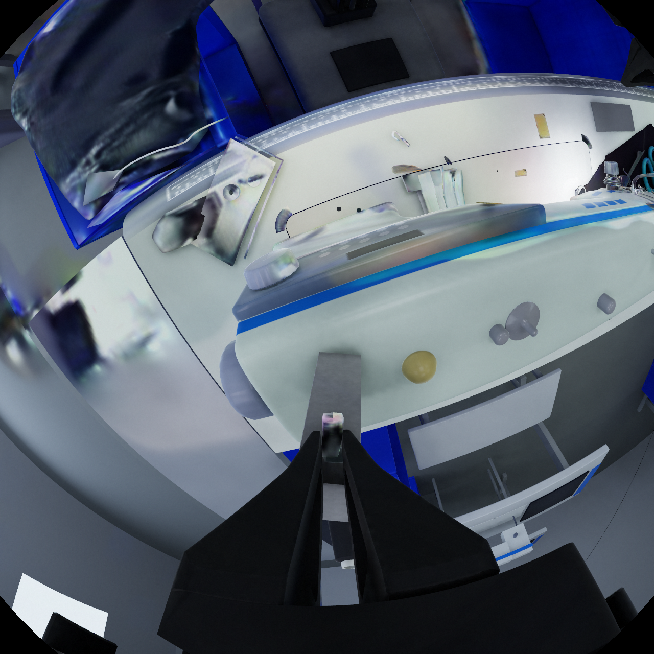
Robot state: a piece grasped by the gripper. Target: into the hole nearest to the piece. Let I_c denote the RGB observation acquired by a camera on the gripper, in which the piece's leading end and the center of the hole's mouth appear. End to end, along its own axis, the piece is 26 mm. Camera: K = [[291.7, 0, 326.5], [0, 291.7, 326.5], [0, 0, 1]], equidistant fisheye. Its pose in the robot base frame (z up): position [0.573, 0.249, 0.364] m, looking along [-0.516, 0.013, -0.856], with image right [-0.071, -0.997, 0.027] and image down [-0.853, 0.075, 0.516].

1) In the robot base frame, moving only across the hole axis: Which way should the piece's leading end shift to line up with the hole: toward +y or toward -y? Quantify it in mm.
-y, 3.2 mm

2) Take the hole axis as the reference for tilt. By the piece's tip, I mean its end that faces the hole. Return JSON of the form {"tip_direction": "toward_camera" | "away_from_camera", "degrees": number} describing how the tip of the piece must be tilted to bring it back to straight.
{"tip_direction": "toward_camera", "degrees": 6}

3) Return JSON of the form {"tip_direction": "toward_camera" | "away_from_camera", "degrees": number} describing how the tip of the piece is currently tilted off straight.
{"tip_direction": "away_from_camera", "degrees": 6}

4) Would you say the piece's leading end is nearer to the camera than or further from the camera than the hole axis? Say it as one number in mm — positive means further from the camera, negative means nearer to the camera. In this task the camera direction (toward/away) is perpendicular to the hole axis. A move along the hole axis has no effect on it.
0.0

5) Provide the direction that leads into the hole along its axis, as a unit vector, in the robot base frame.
[-0.99, 0.11, 0.00]

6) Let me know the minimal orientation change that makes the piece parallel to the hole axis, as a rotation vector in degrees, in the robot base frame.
[1, 6, -1]

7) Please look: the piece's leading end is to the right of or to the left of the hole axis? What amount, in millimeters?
Left, 3.3 mm

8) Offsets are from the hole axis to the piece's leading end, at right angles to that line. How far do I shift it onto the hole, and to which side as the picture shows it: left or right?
3.3 mm to the right
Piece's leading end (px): (329, 452)
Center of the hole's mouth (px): (337, 455)
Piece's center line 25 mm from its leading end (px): (332, 419)
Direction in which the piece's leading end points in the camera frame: [-0.03, 0.80, 0.60]
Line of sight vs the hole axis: 34°

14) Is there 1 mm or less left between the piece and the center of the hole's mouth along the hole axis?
Yes
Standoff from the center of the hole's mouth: 0.9 mm
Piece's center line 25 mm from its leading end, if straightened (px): (333, 413)
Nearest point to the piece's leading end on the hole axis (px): (337, 453)
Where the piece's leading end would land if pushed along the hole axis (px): (329, 454)
